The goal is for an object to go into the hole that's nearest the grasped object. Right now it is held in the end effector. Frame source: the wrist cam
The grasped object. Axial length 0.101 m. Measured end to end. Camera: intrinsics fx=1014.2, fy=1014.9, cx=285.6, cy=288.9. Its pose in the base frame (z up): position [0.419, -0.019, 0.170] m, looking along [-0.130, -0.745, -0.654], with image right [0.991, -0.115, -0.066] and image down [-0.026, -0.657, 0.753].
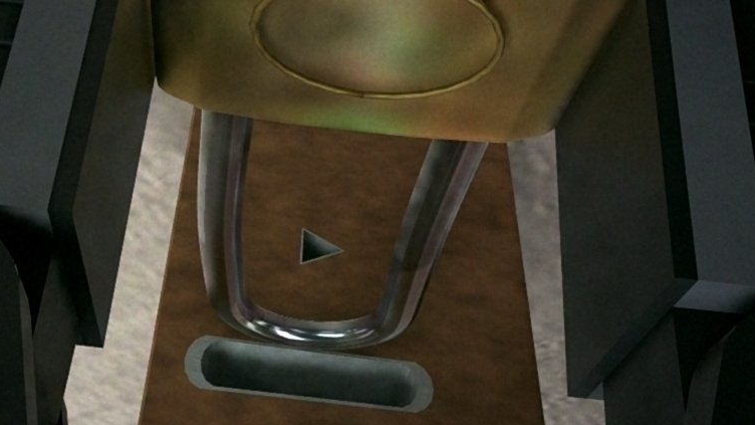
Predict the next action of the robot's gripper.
Swing the object's rear end 16° away from the camera, pivoting on its leading end. Shift the object 2 mm right. Then guide it straight in.
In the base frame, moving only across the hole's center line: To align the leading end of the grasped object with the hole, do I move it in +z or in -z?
+z
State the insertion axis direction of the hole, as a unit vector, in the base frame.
[-0.23, -0.97, 0.00]
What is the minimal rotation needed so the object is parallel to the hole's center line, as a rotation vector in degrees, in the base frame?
[-15, 4, -2]
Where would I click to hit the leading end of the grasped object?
(305, 341)
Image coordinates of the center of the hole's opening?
(309, 373)
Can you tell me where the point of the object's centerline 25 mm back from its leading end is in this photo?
(320, 272)
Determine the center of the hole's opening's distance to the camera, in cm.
16.6 cm
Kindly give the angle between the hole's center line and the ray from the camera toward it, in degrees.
37°
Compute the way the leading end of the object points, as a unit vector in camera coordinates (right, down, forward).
[-0.06, 0.42, 0.90]
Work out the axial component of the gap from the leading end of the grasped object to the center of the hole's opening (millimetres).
6 mm
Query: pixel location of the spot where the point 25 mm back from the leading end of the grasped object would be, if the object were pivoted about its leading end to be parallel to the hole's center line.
(329, 233)
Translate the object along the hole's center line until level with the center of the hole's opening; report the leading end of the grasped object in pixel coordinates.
(301, 363)
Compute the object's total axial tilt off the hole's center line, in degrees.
16°
